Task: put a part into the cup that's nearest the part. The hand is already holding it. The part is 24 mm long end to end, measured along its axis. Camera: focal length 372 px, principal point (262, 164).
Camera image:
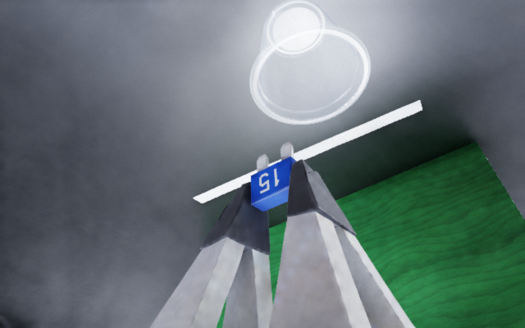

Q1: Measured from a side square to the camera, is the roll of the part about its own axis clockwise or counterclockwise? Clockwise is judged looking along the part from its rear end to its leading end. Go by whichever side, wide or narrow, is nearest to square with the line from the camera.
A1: Counterclockwise
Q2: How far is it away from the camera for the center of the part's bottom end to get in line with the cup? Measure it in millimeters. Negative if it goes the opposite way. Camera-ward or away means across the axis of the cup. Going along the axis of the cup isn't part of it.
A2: -24.3
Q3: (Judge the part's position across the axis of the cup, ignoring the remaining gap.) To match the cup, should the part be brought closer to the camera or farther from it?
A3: Closer
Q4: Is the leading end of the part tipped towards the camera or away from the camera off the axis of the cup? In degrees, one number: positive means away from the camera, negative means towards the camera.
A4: -1.9
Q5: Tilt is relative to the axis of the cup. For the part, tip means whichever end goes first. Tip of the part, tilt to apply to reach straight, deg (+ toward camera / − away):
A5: -1.9°
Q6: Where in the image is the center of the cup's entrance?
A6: (310, 82)
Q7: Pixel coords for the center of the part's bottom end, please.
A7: (274, 149)
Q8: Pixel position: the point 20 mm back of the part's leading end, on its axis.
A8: (276, 191)
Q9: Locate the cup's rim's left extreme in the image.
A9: (259, 93)
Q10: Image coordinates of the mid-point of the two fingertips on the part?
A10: (275, 174)
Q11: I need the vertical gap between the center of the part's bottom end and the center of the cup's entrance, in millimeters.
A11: 6.6 mm
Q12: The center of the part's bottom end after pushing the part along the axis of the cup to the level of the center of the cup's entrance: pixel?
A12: (272, 137)
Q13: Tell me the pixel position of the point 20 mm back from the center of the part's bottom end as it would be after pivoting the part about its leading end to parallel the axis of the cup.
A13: (279, 189)
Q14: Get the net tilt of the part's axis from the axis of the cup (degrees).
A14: 4.1 degrees
